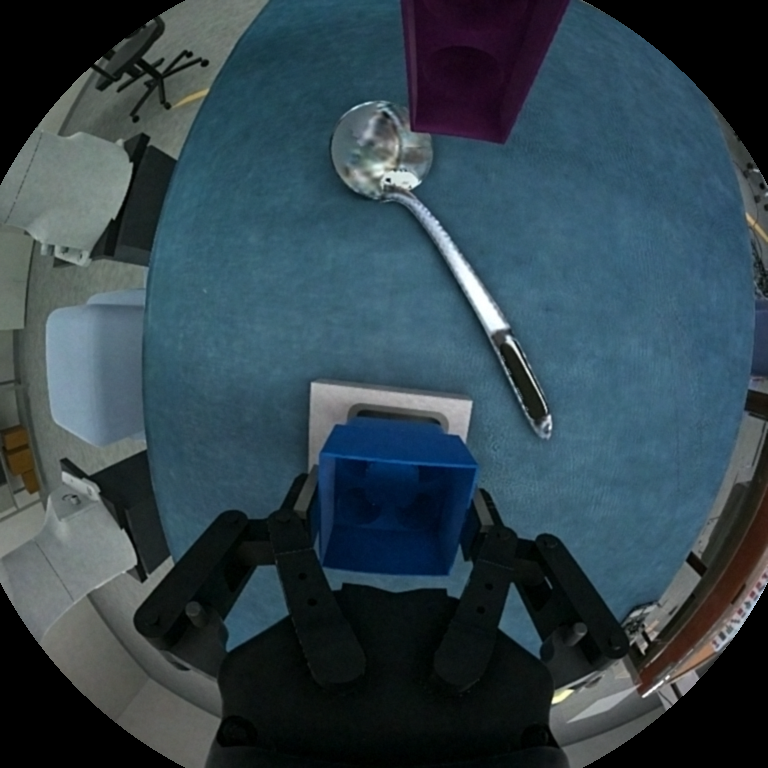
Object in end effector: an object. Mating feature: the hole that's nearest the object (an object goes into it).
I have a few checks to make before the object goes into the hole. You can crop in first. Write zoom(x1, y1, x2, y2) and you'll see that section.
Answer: zoom(320, 320, 550, 550)
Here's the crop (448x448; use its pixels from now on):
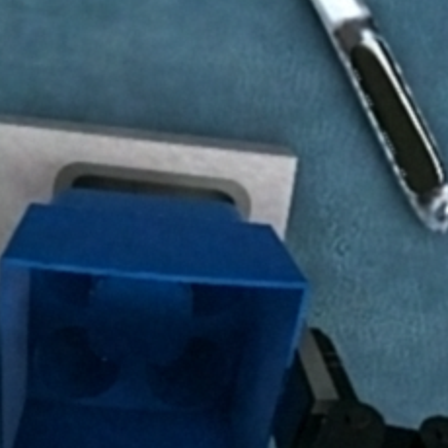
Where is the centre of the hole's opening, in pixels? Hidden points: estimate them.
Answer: (144, 263)
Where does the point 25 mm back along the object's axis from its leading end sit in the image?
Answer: (139, 327)
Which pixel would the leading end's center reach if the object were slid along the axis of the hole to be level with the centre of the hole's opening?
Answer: (146, 250)
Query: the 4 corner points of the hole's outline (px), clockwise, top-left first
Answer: (66, 171), (241, 192), (215, 346), (55, 324)
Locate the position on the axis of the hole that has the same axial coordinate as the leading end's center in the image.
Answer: (135, 301)
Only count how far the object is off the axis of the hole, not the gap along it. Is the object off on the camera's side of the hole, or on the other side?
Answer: the camera's side
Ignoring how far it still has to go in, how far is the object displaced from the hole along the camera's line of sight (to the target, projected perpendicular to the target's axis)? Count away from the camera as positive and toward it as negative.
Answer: -5.3 mm
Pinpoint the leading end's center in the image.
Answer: (138, 286)
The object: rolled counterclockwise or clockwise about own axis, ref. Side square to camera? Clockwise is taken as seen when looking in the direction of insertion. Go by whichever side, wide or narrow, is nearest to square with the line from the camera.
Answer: clockwise
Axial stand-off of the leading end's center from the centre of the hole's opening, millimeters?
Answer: 30.8 mm
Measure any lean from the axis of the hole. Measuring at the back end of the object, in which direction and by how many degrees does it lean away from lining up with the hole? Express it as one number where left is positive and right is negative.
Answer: -6°
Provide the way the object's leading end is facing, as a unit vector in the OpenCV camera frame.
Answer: [0.01, -0.18, 0.98]
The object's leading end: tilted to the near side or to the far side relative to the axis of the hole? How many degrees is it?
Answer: 0°
